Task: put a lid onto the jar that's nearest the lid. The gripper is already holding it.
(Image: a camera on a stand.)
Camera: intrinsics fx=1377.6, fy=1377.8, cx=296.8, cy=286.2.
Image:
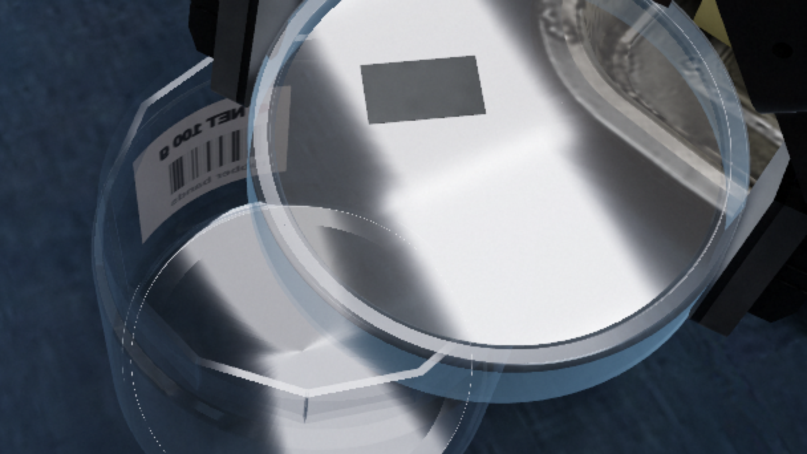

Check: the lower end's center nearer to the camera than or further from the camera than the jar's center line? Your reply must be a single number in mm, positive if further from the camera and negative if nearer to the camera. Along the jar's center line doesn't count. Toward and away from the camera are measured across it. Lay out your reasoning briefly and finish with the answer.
Lower end at (486, 174), jar at (315, 200)
Gap along the axis ≈ 9.0 mm
Pushed straight on, it lands at (478, 201)
Its miss has a component of 29.7 px further from the camera
Scale that way ≈ 4.73 px/mm
Offset = 29.7 / 4.73 = 6.3 mm
=> 6.3

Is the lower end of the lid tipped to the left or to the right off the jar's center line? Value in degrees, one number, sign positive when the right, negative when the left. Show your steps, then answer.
Lower end at (486, 174)
10 mm back along its center line: (494, 146)
If it were straight, that would be at (495, 142)
The difference has a component of 0.5 px to the left
At about 5.99 px/mm, that's 0.5 / 5.99 = 0.1 mm
Its upper end leans asin(0.1 / 10) = 1° that way, so its lower end points to the right
=> 1

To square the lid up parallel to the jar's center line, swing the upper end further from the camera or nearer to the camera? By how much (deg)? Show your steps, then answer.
If it were straight, the lid would be seen about 34° from end-on
It's seen about 29° from end-on
Its upper end leans 34 - 29 = 5° nearer to the camera, so its lower end points further from the camera
=> 5° further
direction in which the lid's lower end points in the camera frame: [-0.01, 0.39, 0.92]
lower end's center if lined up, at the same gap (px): (317, 173)
